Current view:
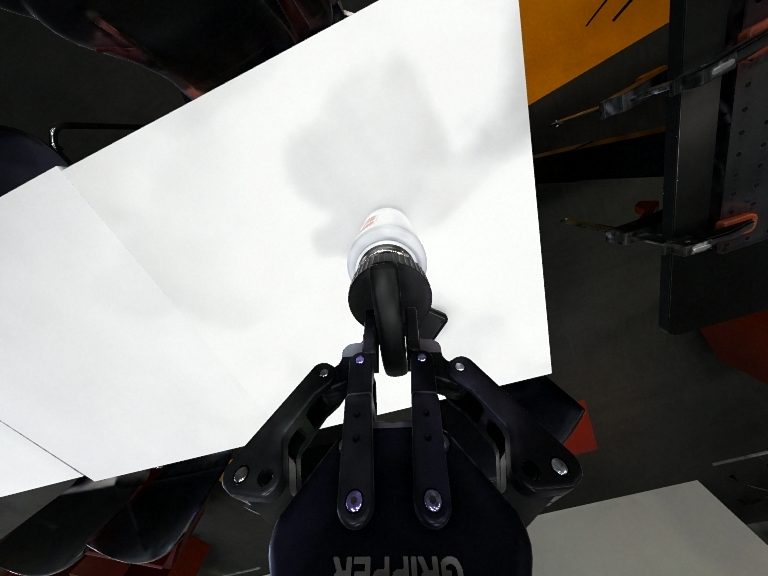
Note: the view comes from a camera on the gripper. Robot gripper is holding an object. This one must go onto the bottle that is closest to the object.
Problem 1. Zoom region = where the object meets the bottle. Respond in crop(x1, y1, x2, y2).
crop(320, 240, 470, 390)
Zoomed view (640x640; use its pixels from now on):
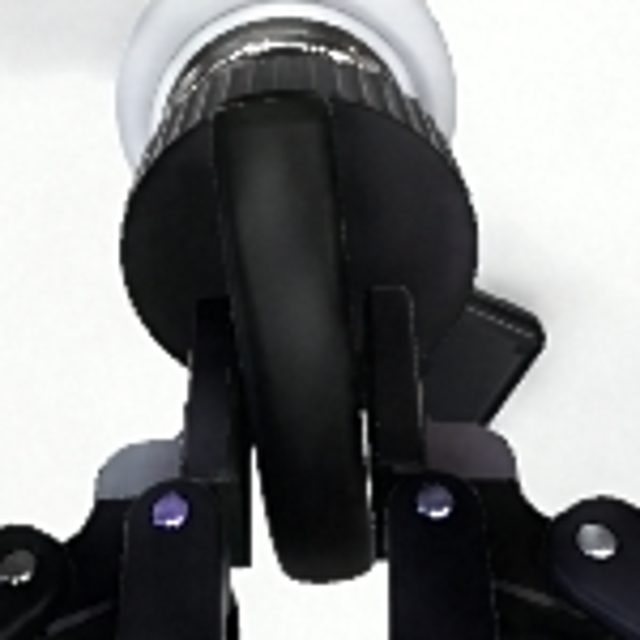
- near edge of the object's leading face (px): [295, 53]
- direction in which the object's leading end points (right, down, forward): [0.00, -0.48, 0.88]
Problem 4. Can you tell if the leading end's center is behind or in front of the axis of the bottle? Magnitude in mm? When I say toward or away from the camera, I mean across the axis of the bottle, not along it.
1.2 mm behind
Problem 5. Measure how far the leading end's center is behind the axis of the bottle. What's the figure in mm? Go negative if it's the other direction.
1.2
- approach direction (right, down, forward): [0.01, -0.41, 0.91]
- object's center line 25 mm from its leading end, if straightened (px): [298, 262]
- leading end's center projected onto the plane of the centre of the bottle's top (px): [296, 168]
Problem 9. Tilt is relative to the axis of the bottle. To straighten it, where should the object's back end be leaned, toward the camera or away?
It should be leaned toward the camera.
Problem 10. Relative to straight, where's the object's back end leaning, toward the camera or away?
It's leaning away from the camera.
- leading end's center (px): [297, 207]
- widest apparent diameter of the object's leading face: 324 px
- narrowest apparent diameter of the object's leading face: 283 px
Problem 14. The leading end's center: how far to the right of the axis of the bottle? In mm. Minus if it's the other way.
2.5
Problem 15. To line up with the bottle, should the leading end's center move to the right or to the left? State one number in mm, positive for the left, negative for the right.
2.5
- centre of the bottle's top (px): [285, 164]
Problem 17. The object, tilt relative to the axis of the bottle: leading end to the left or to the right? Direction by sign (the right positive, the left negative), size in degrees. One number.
-0.3
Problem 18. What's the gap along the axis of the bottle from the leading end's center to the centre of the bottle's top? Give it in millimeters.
Can't tell exactly from this far: about 4 to 28 mm. A closer look would help.
